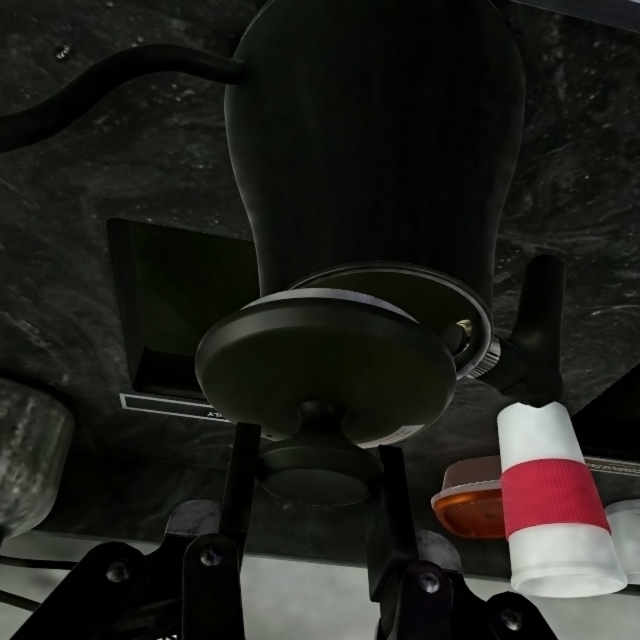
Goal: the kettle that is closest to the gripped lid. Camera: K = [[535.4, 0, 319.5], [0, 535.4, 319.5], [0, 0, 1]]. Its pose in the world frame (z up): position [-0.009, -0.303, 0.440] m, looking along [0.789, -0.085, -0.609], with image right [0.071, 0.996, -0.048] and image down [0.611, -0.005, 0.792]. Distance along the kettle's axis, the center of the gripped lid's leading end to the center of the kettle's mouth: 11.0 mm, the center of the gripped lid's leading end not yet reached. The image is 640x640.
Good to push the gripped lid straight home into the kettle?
Not yet. Shift the gripped lid 16.6 mm right and 9.6 mm to the far side. Then slide it straight in.
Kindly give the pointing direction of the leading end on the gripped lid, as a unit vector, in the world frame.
[-0.01, 0.03, -1.00]
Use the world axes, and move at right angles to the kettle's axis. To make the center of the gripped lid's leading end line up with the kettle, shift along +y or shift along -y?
+y
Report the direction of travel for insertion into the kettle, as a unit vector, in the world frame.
[0.00, 0.00, -1.00]
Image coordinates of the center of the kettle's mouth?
[375, 345]
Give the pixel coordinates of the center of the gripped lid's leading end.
[326, 354]
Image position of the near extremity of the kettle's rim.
[380, 271]
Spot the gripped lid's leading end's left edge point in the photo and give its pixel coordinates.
[224, 350]
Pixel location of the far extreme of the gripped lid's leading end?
[329, 404]
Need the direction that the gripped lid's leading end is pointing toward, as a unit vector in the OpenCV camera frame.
[0.07, -0.80, 0.60]
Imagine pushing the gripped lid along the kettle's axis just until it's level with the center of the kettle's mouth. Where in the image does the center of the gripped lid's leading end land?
[327, 328]
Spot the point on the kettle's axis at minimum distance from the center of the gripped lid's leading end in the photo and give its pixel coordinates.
[375, 371]
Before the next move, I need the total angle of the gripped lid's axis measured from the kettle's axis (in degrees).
2 degrees
